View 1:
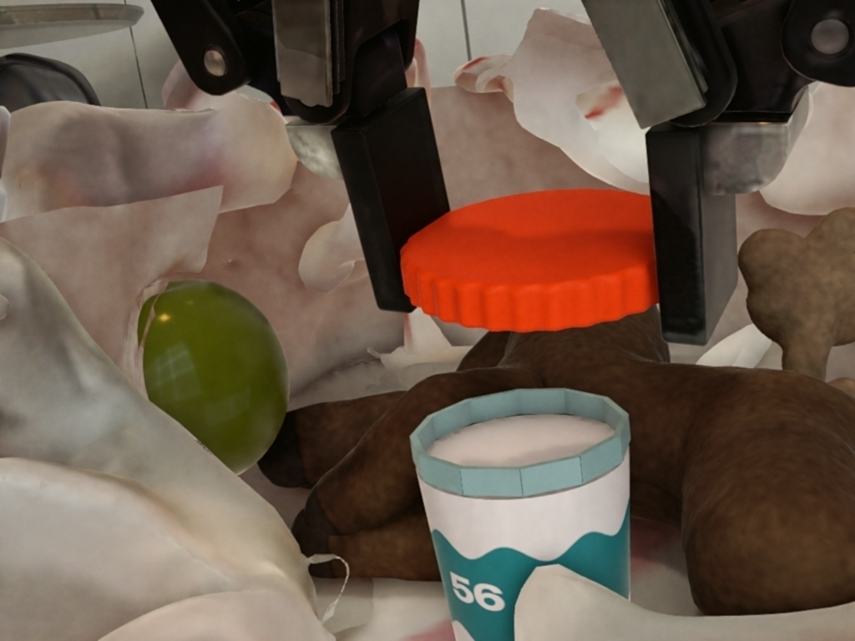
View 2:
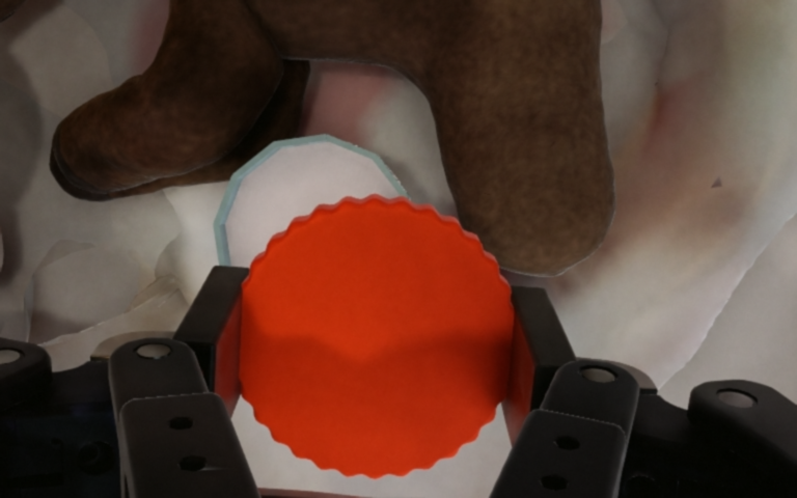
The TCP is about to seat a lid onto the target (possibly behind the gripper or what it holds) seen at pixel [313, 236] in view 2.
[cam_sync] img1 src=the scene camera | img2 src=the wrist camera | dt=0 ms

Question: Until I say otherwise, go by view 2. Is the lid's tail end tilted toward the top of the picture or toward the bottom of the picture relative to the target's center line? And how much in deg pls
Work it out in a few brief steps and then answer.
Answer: Leading end at x=375, y=332
10 mm back along its center line: x=374, y=348
If it were straight, that would be at x=370, y=340
The difference has a component of 7.7 px toward the bottom of the picture
At about 5.69 px/mm, that's 7.7 / 5.69 = 1.4 mm
Its tail end leans asin(1.4 / 10) = 8° that way, so its leading end points toward the top of the picture
Final answer: down, 8 degrees

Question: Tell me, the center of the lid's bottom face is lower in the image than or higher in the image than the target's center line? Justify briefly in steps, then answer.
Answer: Leading end at x=375, y=332, target at x=313, y=236
Gap along the axis ≈ 36.6 mm
Pushed straight on, it lands at x=389, y=308
Its miss has a component of 71.5 px toward the bottom of the picture
Scale that way ≈ 4.46 px/mm
Offset = 71.5 / 4.46 = 16.0 mm
Final answer: lower

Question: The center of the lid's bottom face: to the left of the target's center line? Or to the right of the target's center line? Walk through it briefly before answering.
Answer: Leading end at x=375, y=332, target at x=313, y=236
Gap along the axis ≈ 36.6 mm
Pushed straight on, it lands at x=389, y=308
Its miss has a component of 74.9 px to the right
Scale that way ≈ 4.46 px/mm
Offset = 74.9 / 4.46 = 16.8 mm
Final answer: right

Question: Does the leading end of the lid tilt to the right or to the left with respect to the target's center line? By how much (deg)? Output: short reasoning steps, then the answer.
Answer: Leading end at x=375, y=332
10 mm back along its center line: x=374, y=348
If it were straight, that would be at x=370, y=340
The difference has a component of 4.2 px to the right
At about 5.71 px/mm, that's 4.2 / 5.71 = 0.7 mm
Its tail end leans asin(0.7 / 10) = 4° that way, so its leading end points to the left
Final answer: left, 4 degrees

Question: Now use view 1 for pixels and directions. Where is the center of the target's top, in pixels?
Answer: x=517, y=424

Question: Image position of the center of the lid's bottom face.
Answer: x=548, y=272

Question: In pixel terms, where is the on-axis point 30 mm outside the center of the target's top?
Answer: x=501, y=286

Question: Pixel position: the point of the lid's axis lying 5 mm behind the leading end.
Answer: x=545, y=246

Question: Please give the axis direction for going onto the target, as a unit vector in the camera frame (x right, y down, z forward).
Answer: [0.14, 0.96, 0.25]

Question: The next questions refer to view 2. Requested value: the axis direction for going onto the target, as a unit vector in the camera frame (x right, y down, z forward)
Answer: [0.06, -0.06, 1.00]

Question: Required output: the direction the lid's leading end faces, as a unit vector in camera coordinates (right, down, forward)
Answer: [-0.01, -0.19, 0.98]

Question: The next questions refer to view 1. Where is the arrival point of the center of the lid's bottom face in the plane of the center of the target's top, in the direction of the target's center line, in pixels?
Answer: x=568, y=460
